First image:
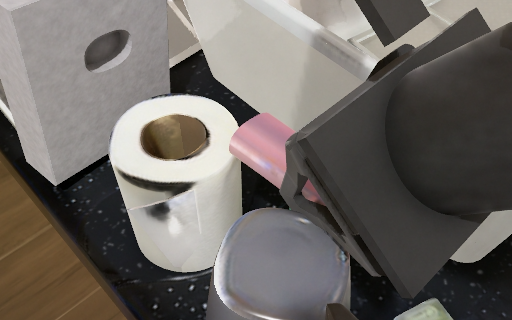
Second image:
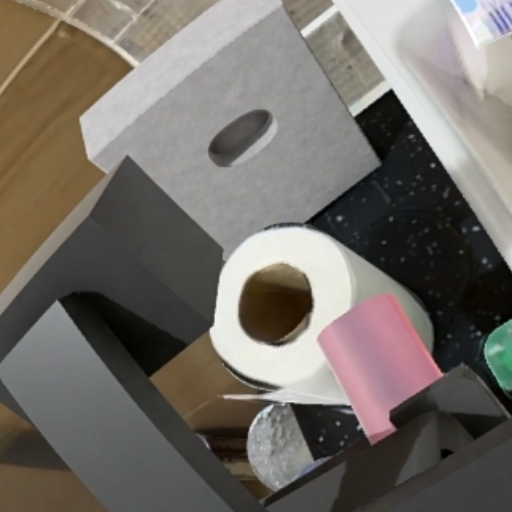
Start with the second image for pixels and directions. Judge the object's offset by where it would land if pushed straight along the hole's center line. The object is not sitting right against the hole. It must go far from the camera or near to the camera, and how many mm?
Far from the camera, by 5 mm.
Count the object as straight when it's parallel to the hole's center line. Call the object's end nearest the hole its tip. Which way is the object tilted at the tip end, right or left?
Right
